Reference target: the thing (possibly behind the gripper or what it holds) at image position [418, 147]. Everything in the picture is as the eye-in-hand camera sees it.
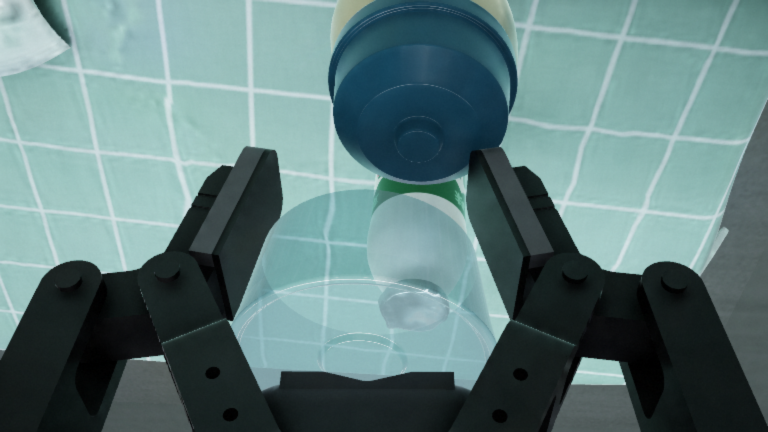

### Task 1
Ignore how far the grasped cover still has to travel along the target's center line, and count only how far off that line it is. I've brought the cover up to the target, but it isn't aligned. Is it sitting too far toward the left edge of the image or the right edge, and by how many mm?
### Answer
The left edge, 9.1 mm
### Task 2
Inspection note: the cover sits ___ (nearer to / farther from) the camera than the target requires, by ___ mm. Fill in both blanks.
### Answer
Farther from, 13.3 mm
